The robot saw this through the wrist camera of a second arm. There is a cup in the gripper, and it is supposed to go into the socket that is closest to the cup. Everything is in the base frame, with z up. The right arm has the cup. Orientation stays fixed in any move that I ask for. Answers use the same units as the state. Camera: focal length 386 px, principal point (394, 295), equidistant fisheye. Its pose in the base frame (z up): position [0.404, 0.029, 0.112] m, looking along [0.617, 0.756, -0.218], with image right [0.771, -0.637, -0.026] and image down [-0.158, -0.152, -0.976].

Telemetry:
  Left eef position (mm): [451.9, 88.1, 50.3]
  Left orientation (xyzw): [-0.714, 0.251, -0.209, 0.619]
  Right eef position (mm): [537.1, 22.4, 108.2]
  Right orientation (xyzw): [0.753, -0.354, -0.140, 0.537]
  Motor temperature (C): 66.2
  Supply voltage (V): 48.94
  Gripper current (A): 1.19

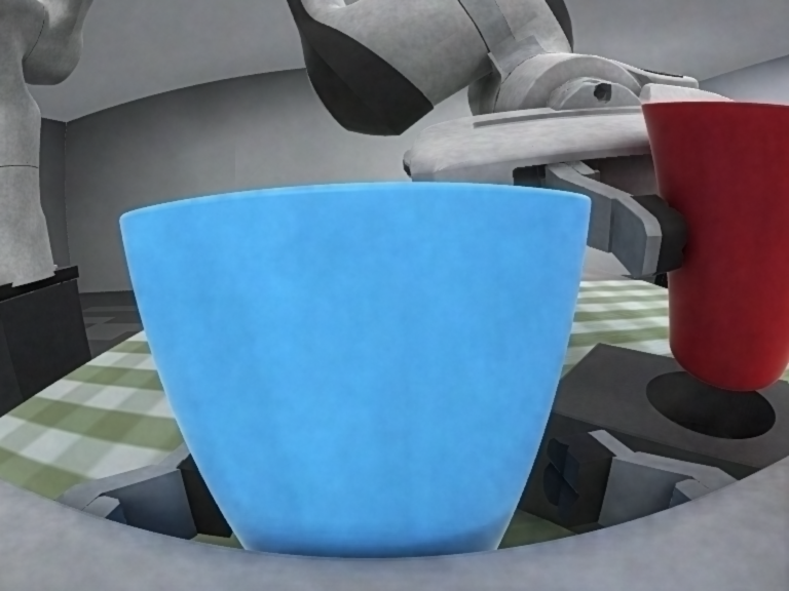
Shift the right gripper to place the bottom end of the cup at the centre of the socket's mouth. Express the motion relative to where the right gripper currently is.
[-1.8, 1.6, -18.4]
